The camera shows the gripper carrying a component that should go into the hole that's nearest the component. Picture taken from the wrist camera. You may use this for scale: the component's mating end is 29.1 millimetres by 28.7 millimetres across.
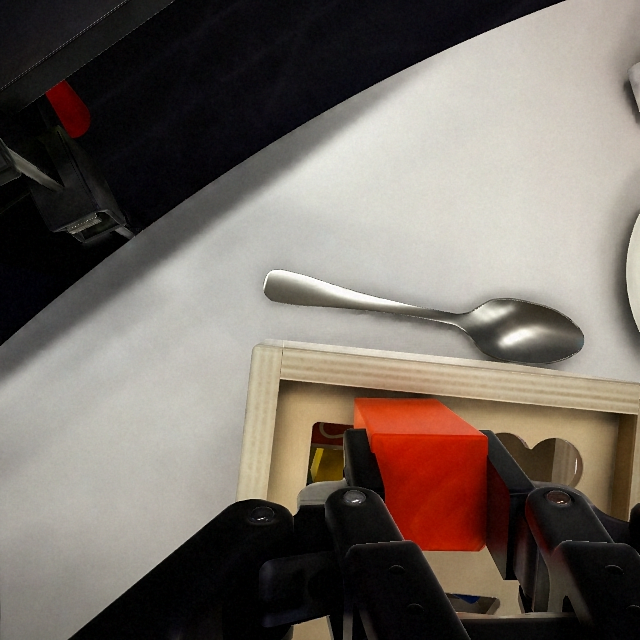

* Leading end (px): [395, 439]
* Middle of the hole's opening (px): [357, 476]
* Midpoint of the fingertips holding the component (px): [415, 460]
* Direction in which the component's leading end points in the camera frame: [-0.01, -0.02, 1.00]
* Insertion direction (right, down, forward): [-0.07, 0.02, 1.00]
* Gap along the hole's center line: 1.3 mm
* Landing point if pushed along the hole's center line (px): [394, 438]

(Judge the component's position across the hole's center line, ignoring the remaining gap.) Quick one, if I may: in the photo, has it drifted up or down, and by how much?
Up, 12.9 mm

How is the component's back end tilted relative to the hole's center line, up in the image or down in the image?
Down

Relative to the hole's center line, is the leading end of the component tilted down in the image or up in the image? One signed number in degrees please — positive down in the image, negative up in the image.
-2

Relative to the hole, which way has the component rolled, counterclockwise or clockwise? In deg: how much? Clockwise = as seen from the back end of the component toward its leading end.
6° counterclockwise

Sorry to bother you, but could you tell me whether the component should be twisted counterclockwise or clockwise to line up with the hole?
Clockwise

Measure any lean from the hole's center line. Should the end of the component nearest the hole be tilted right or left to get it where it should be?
left
